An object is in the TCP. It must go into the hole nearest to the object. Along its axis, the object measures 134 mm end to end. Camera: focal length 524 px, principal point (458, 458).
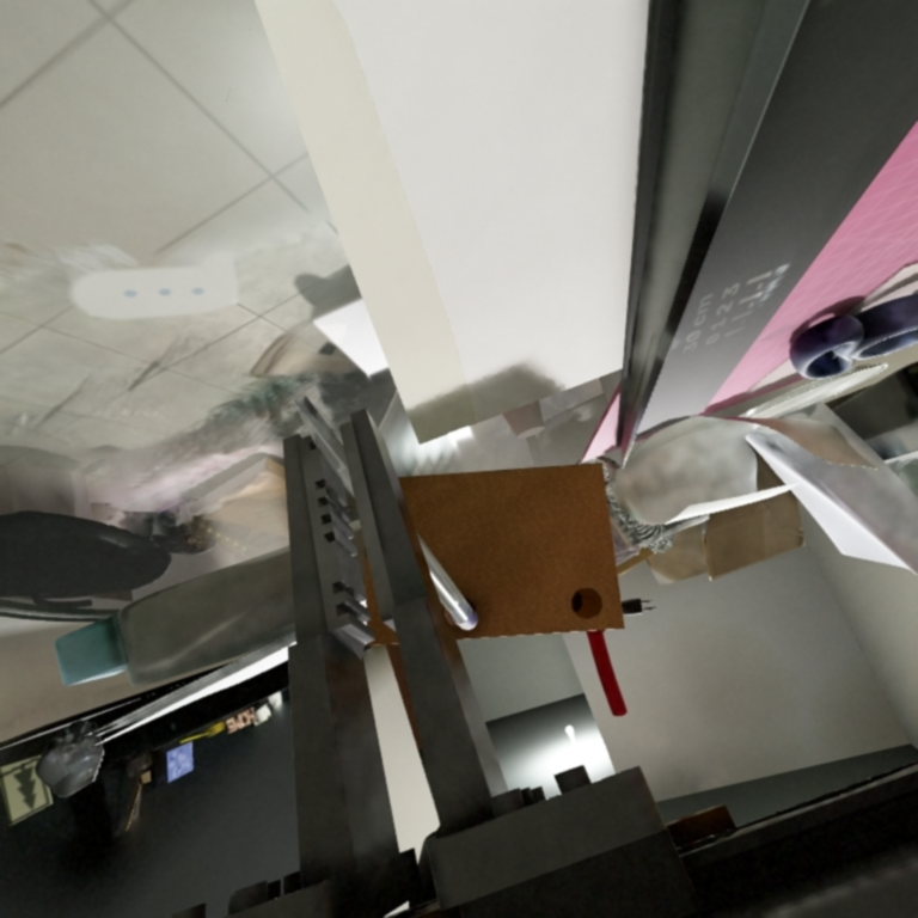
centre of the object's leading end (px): (468, 620)
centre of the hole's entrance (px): (460, 612)
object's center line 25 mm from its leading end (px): (451, 598)
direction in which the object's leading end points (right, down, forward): [0.26, 0.55, 0.79]

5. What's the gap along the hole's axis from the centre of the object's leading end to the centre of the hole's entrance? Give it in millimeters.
Can't tell exactly from nearly end-on: probably 0 to 15 mm. A side view would settle it.
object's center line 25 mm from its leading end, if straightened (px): (467, 624)
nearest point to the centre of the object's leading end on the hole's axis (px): (460, 612)
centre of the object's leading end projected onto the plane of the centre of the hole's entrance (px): (468, 619)

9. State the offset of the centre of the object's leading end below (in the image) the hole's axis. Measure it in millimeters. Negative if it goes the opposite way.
+2.9

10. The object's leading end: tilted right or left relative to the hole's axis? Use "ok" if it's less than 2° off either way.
right

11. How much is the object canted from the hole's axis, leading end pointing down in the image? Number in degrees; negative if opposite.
+20.2

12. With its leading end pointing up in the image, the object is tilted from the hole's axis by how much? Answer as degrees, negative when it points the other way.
-20.2
